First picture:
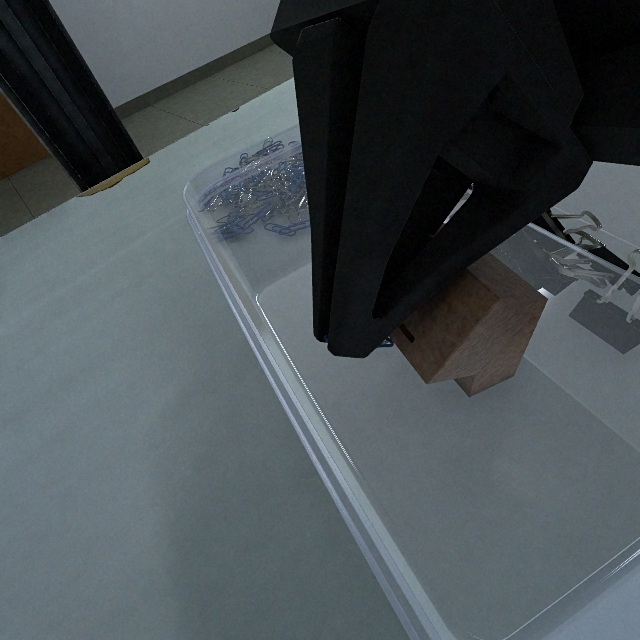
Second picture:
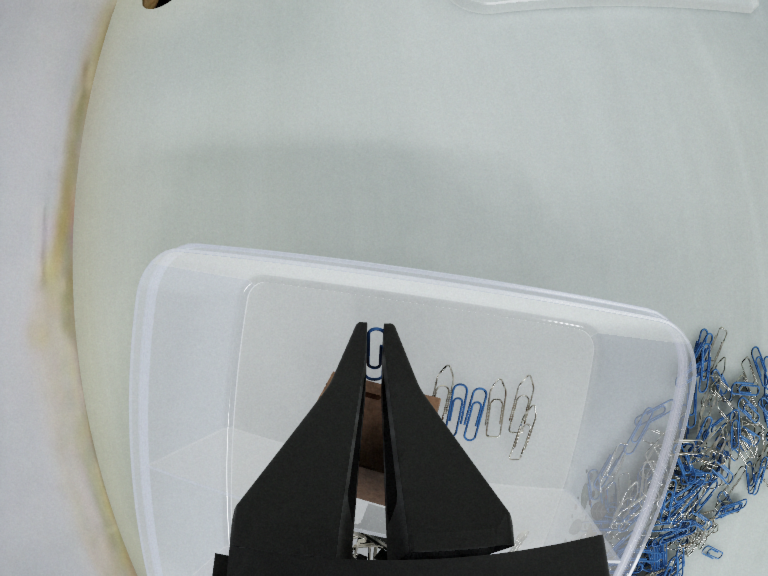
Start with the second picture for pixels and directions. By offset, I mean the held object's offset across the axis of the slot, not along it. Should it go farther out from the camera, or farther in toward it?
Farther in toward the camera, 3.9 mm.

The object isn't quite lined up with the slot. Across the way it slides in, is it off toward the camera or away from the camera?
away

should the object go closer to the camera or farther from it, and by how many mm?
closer to the camera, 3.9 mm

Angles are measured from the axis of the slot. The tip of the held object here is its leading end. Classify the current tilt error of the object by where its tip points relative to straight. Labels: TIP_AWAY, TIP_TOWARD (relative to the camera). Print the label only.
TIP_AWAY

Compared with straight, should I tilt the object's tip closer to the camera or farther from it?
Closer to the camera.

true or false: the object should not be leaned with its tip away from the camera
true

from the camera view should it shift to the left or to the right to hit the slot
to the left

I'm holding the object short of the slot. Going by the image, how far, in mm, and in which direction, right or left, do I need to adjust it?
1.5 mm, left

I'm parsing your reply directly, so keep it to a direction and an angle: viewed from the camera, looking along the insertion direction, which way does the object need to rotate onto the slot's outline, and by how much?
clockwise 14°

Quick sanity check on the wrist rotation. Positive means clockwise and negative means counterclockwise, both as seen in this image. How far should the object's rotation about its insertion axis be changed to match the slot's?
14°
